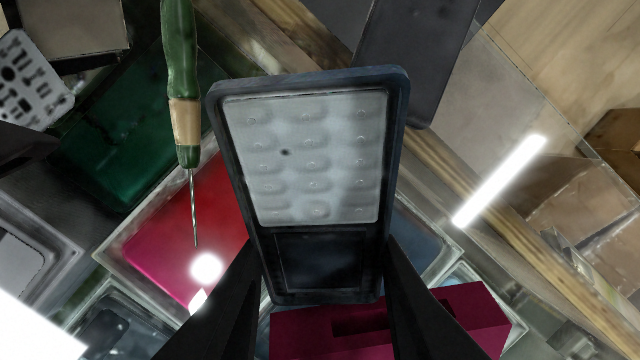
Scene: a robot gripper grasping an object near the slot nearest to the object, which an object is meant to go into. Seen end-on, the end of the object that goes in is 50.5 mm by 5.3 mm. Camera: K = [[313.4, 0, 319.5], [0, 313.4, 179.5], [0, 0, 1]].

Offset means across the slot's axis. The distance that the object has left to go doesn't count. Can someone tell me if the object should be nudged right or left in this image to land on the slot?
It should be nudged right.

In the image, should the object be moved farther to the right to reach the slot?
Yes

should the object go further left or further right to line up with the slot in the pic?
further right

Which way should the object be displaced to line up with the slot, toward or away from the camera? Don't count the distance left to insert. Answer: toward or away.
toward

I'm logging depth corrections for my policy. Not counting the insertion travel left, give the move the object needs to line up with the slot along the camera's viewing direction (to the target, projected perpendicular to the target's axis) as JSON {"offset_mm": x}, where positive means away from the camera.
{"offset_mm": -7.5}

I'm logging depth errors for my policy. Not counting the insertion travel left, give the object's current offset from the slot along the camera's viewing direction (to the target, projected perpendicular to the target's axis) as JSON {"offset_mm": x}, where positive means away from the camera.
{"offset_mm": 7.5}

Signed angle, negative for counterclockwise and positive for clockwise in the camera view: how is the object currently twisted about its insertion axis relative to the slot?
8°

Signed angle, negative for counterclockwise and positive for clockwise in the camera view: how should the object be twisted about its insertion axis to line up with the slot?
-8°

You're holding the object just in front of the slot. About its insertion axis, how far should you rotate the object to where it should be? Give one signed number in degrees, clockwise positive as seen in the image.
-8°

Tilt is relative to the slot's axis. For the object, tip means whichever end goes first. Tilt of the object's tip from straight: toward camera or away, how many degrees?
Away, 11°

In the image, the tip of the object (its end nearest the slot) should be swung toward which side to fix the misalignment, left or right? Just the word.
right

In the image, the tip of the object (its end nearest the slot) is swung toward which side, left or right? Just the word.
left
